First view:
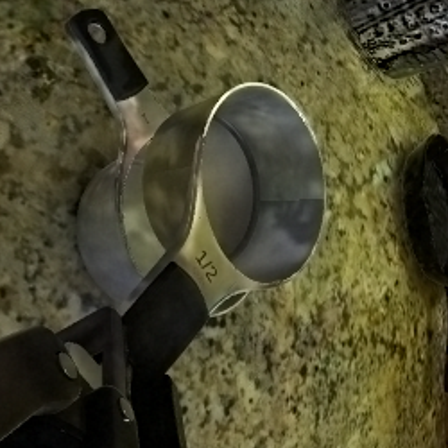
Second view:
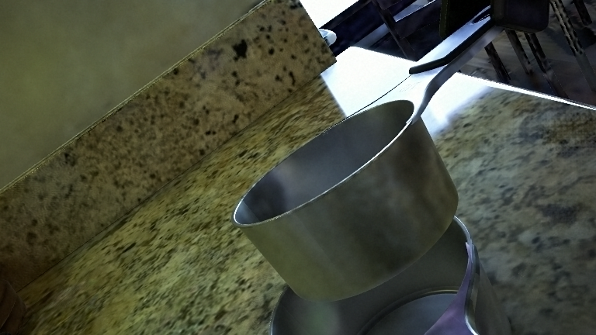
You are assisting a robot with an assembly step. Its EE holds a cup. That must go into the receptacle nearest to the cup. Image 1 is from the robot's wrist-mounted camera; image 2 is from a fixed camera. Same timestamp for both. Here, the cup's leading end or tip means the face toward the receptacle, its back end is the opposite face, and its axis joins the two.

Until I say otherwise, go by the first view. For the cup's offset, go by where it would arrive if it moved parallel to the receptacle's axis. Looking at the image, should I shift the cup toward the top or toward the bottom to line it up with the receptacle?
Shift it toward the bottom of the image.
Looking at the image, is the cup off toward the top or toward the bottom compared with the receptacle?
It's off toward the top of the image.
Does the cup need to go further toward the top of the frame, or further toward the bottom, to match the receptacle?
Further toward the bottom
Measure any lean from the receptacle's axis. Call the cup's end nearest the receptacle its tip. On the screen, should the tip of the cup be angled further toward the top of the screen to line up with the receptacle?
No
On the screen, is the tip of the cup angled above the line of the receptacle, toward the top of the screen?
Yes
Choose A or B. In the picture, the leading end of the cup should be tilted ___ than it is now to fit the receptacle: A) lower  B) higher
A
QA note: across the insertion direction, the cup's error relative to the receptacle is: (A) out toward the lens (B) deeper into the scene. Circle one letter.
A
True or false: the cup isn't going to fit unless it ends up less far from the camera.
False
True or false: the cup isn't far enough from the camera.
True
